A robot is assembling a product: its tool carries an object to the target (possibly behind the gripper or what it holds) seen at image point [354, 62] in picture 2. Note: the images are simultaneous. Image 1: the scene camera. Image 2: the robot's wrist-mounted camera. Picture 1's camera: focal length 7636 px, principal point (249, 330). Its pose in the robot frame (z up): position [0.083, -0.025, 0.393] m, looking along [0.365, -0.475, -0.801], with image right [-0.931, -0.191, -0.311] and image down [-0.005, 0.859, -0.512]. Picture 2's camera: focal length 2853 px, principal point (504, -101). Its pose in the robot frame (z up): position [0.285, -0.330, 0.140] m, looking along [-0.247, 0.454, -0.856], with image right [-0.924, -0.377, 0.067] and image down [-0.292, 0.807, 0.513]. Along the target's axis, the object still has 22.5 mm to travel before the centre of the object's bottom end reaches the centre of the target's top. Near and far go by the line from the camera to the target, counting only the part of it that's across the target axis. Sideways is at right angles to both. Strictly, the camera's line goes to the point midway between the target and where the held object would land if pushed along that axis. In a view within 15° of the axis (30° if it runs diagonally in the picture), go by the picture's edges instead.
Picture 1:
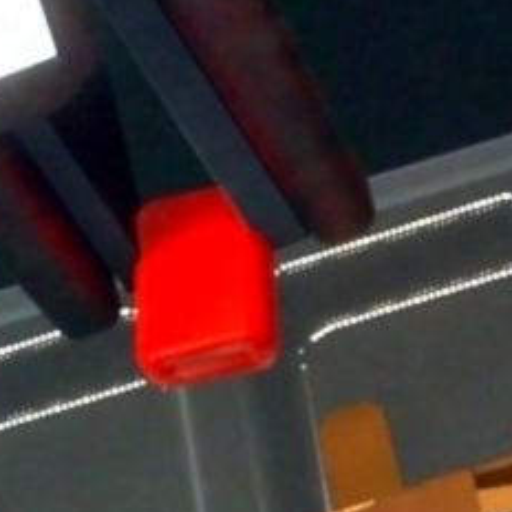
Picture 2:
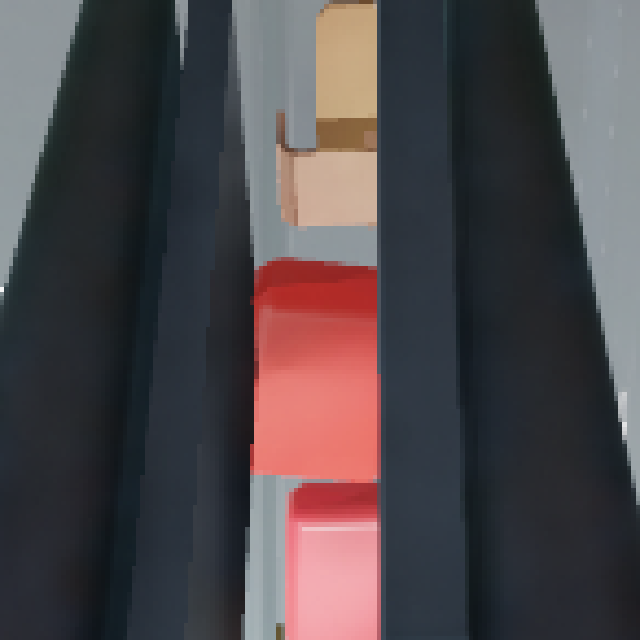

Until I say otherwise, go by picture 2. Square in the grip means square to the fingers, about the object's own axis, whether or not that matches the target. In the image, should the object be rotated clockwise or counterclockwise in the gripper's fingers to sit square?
counterclockwise
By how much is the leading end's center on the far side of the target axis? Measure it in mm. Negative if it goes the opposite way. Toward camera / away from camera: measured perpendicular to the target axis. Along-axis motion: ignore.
1.5
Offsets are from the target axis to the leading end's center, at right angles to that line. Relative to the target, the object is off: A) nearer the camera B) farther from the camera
B
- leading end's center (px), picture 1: (218, 301)
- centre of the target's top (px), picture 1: (359, 457)
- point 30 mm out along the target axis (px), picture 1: (208, 203)
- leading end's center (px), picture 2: (322, 337)
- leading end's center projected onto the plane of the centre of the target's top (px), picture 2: (317, 85)
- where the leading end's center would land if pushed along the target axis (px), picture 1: (331, 488)
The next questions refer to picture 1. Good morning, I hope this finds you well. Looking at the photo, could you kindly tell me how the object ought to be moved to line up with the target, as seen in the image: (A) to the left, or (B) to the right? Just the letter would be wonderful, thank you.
B
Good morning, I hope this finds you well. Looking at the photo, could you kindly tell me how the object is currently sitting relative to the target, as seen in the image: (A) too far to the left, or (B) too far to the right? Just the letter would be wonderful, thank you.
A
